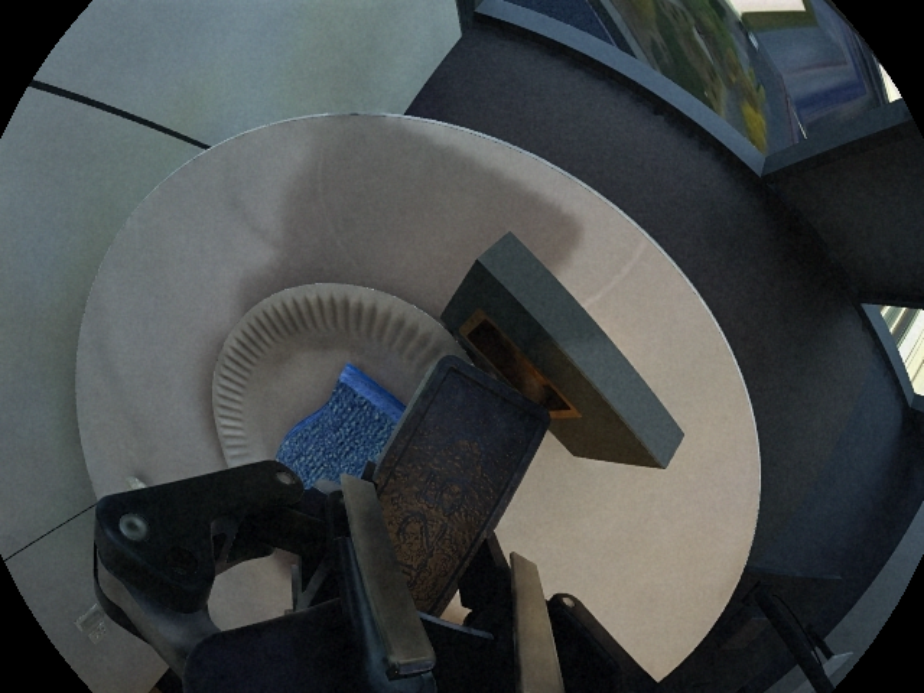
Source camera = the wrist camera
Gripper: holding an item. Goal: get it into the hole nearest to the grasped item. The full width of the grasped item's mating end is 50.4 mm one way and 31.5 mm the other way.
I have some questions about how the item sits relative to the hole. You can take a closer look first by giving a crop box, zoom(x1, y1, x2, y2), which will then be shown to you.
zoom(270, 190, 710, 630)
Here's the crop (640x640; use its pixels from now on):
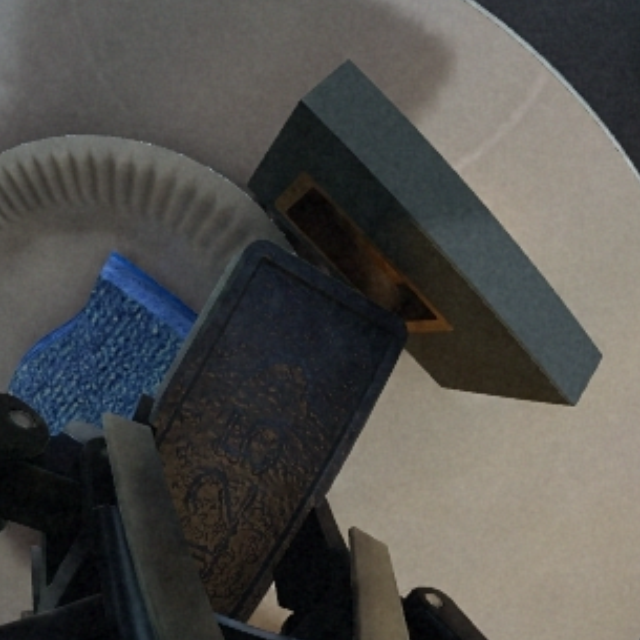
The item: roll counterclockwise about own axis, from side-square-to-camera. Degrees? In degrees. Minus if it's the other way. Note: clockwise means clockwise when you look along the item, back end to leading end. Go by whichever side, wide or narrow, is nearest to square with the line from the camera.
-14
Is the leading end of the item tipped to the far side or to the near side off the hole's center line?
near side
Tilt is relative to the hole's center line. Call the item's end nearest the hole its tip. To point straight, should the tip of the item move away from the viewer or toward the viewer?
away
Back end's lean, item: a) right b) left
a
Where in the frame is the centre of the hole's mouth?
(357, 262)
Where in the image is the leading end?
(322, 283)
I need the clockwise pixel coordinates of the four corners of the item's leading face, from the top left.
(243, 248), (262, 233), (412, 322), (368, 321)
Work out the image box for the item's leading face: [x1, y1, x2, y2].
[243, 233, 412, 322]
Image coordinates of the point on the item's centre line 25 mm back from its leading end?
(281, 361)
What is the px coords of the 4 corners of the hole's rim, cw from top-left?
(284, 212), (313, 185), (439, 319), (390, 322)
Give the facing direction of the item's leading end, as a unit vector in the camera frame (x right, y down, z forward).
[0.48, -0.84, 0.25]
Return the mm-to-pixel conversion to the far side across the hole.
1.2
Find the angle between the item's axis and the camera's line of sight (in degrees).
79
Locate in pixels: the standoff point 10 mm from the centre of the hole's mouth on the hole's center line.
(335, 286)
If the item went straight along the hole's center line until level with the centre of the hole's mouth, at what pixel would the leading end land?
(350, 252)
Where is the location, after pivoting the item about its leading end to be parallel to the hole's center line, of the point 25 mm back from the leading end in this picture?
(262, 347)
